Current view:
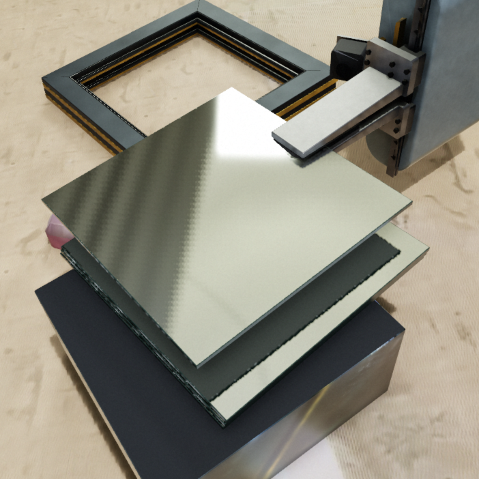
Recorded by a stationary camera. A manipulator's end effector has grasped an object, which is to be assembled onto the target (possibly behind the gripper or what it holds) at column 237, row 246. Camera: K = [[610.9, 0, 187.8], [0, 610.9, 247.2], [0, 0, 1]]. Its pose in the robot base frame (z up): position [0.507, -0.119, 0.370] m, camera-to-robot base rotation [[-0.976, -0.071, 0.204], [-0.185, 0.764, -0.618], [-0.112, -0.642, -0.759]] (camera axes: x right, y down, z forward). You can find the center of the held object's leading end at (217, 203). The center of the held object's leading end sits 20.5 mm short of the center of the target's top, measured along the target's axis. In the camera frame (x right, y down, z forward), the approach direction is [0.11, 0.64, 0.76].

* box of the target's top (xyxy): [59, 127, 431, 422]
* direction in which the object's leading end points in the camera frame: [0.12, 0.64, 0.76]
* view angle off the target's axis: 40 deg
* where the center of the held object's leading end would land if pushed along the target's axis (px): (220, 225)
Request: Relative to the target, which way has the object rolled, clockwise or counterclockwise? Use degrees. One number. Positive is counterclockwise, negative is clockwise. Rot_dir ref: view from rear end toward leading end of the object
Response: -1
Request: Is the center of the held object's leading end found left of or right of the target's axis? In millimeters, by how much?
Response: left, 9.2 mm
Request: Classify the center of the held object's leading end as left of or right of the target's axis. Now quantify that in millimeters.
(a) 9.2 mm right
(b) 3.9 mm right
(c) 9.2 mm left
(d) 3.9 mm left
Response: c
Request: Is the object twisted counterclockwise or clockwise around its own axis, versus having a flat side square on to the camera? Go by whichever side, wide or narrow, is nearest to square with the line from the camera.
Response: counterclockwise
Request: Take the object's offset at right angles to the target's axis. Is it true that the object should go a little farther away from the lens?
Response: No
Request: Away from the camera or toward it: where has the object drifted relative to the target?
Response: Away from it
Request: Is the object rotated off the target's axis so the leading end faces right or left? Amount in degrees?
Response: 0 deg
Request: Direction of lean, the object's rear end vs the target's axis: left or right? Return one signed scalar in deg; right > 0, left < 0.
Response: 0
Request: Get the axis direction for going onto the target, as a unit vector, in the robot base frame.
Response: [0.00, 0.00, -1.00]
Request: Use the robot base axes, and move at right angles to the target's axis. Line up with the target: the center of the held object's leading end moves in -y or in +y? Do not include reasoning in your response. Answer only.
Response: +y
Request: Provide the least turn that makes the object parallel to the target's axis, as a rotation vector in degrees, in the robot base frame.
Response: [0, 0, 0]
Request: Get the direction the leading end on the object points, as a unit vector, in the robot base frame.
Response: [-0.01, -0.01, -1.00]
